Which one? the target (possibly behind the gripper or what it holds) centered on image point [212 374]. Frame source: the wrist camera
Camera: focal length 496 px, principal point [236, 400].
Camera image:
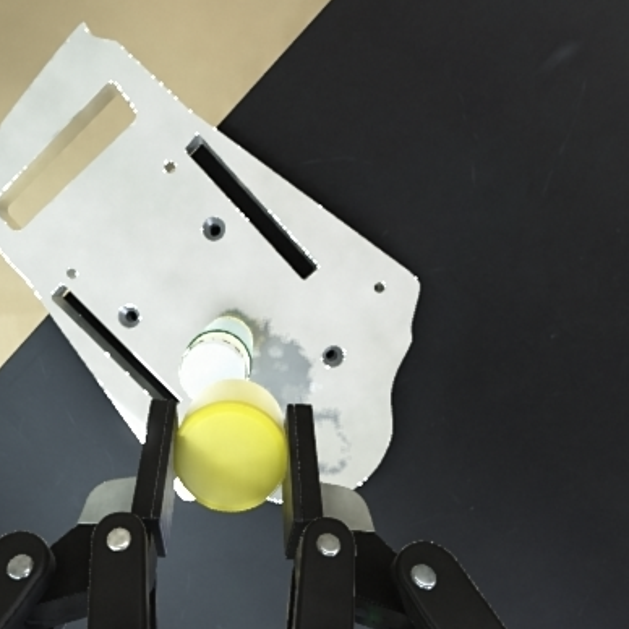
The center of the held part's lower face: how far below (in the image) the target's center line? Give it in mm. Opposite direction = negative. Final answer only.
10.7

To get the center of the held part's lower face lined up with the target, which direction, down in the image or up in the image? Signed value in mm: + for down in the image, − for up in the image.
-10.7

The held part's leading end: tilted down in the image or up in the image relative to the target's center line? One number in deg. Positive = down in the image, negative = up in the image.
0

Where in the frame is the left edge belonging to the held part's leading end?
[185, 426]

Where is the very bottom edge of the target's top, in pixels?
[213, 406]

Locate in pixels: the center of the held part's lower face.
[234, 426]

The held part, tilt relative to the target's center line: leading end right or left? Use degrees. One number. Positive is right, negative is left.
0

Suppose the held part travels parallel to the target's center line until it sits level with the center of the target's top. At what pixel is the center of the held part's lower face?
[237, 402]

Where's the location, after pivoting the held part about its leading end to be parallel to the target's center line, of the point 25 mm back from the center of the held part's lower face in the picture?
[230, 453]

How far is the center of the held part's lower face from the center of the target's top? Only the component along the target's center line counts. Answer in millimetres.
Can't tell exactly from nearly end-on: about 30 to 50 mm. A look from the side would settle it.

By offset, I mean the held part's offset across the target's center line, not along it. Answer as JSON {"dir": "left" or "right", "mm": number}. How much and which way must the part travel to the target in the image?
{"dir": "left", "mm": 9.3}

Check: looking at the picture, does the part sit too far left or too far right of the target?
Too far right

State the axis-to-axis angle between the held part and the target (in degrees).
0°
